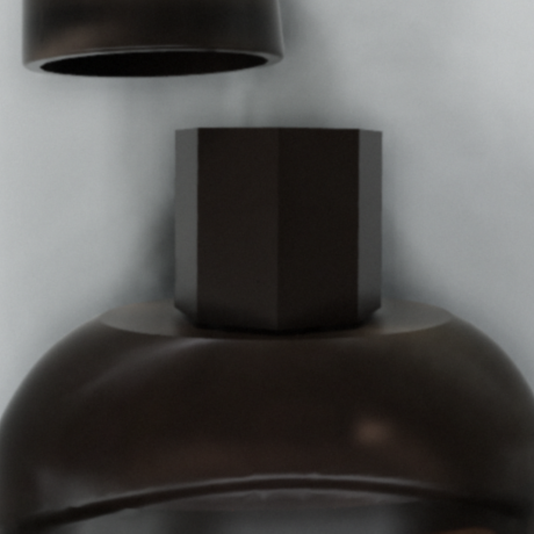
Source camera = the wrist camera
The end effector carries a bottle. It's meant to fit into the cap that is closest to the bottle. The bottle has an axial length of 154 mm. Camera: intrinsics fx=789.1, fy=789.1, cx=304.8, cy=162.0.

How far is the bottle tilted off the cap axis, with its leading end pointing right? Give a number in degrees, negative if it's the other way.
3.3
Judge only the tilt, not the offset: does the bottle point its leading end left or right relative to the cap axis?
Right
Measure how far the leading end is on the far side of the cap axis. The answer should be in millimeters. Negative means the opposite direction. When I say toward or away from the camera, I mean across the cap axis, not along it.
1.0
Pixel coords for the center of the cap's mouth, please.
[157, 64]
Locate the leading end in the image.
[279, 130]
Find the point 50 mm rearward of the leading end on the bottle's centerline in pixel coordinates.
[275, 522]
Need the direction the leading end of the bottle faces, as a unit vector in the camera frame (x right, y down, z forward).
[0.01, -1.00, -0.01]
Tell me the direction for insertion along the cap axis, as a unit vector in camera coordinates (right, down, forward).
[-0.05, -1.00, -0.03]
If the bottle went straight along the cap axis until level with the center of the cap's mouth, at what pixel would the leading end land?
[275, 61]
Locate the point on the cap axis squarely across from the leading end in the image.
[160, 135]
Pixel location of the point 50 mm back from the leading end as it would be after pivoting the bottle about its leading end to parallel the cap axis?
[298, 519]
